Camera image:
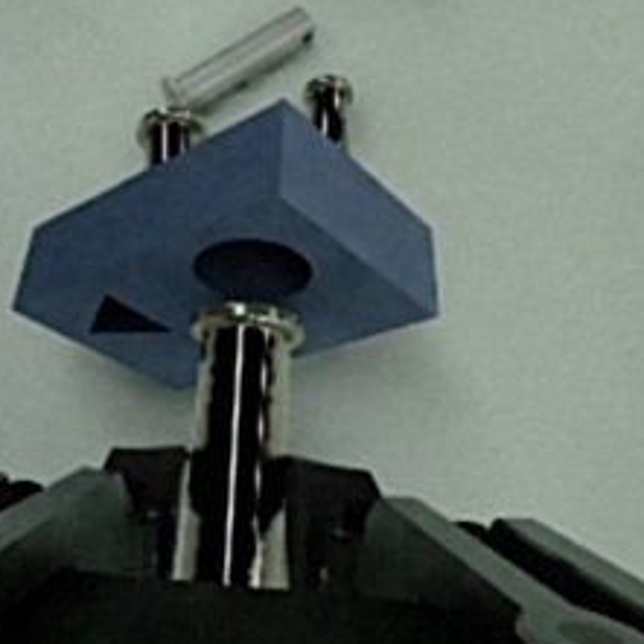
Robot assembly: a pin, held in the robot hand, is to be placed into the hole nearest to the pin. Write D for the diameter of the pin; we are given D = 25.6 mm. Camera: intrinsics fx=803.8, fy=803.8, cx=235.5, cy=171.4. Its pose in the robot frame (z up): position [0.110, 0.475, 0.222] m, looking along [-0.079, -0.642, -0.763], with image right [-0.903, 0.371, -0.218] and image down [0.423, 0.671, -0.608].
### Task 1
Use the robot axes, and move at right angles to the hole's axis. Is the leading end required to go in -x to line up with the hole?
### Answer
Yes
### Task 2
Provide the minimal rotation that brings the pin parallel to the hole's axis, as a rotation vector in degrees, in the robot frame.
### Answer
[7, -3, 2]
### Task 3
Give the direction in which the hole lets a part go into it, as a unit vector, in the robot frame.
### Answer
[-0.45, -0.89, 0.00]
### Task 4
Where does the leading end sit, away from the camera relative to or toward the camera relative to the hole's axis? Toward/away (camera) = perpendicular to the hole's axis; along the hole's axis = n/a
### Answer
Away
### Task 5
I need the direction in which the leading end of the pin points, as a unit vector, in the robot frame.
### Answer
[-0.48, -0.87, 0.13]
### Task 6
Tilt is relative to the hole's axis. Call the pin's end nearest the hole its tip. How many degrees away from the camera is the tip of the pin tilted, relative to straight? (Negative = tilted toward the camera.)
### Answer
-8°
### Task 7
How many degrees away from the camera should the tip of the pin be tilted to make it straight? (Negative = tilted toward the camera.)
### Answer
8°
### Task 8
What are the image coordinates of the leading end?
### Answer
(247, 320)
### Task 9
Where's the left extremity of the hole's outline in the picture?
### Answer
(193, 267)
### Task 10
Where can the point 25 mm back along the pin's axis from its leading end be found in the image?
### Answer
(239, 433)
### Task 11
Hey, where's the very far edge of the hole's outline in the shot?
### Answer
(250, 300)
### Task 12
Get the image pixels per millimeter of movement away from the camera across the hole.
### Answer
2.2
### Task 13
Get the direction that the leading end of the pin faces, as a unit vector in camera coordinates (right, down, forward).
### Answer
[0.08, -0.87, 0.49]
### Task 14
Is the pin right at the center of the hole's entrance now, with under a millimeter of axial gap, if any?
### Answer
No
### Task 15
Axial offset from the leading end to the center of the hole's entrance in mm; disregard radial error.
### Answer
9 mm
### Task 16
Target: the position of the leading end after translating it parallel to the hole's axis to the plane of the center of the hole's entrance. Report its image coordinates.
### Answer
(250, 285)
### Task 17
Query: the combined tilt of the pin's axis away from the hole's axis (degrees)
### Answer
8°
